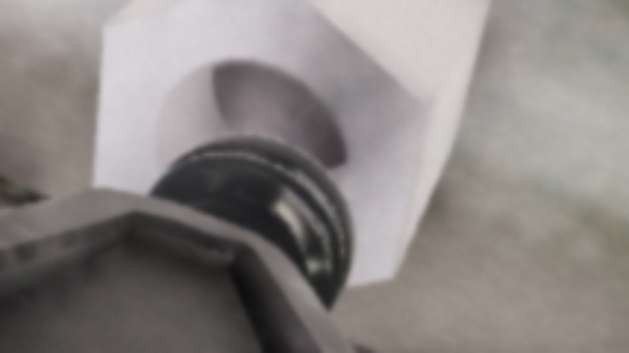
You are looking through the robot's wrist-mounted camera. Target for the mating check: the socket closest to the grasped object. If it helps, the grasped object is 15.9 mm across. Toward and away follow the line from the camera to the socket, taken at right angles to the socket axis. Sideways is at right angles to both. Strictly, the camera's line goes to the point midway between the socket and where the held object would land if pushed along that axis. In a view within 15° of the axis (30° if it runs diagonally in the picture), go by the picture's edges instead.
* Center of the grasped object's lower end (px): (255, 227)
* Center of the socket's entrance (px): (248, 155)
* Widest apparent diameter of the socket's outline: 202 px
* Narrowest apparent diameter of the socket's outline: 174 px

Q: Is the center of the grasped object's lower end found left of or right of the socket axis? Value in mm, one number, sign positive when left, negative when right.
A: -4

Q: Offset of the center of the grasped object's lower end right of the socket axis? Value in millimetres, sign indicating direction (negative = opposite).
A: 4
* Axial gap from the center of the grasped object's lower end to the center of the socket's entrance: 11 mm
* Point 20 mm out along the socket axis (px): (159, 272)
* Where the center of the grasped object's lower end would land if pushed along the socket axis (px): (296, 165)
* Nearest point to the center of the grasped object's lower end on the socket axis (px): (202, 215)

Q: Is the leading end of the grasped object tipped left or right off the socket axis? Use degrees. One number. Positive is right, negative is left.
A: 0
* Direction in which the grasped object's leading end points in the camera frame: [0.38, -0.50, 0.78]

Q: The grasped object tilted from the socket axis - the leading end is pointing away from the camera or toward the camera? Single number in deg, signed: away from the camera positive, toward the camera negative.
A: 0
